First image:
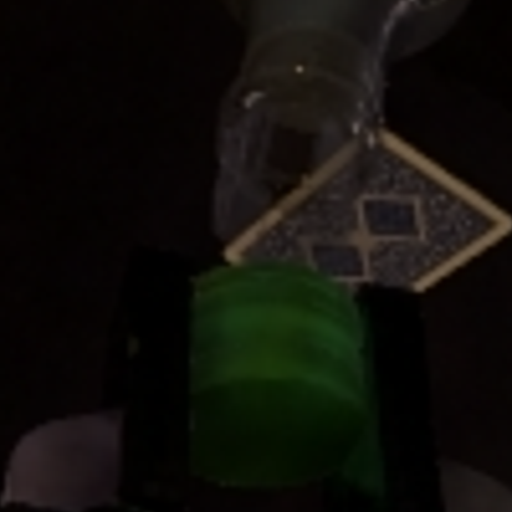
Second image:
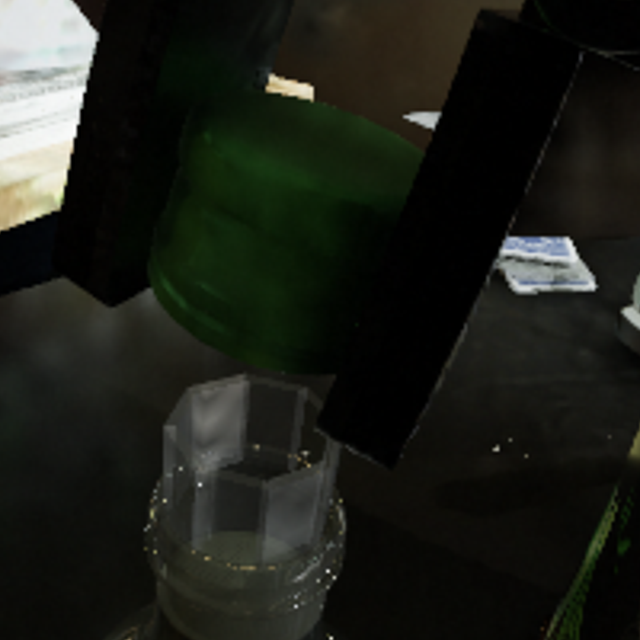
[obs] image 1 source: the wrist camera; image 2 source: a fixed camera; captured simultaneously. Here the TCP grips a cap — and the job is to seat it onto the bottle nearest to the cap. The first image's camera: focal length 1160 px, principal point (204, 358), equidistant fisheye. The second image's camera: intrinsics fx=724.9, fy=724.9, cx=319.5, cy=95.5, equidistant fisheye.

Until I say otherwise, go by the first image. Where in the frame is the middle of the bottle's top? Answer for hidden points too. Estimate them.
(281, 224)
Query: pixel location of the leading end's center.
(261, 324)
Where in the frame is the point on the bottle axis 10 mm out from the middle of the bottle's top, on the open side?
(269, 279)
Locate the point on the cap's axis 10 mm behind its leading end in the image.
(263, 387)
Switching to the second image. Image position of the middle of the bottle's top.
(255, 426)
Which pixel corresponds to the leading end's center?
(270, 296)
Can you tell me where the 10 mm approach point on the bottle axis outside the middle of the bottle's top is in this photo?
(263, 354)
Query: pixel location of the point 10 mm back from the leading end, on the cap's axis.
(301, 209)
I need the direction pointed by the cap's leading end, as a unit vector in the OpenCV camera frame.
[-0.31, 0.92, 0.24]
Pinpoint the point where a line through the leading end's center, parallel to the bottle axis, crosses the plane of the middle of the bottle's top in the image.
(257, 427)
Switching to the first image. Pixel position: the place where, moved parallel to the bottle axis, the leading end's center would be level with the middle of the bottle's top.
(282, 225)
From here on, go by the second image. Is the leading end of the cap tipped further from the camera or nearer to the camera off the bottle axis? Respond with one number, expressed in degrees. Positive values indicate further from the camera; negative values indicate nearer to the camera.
+1
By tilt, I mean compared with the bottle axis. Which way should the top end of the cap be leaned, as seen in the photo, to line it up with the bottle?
Left
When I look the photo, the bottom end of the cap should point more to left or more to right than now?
right
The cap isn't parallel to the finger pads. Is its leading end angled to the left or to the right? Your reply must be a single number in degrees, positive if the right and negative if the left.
0
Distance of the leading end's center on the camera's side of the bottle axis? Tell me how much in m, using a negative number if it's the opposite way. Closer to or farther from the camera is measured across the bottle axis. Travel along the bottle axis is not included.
0.000
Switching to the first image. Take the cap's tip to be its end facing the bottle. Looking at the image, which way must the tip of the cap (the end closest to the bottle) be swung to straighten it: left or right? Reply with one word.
right
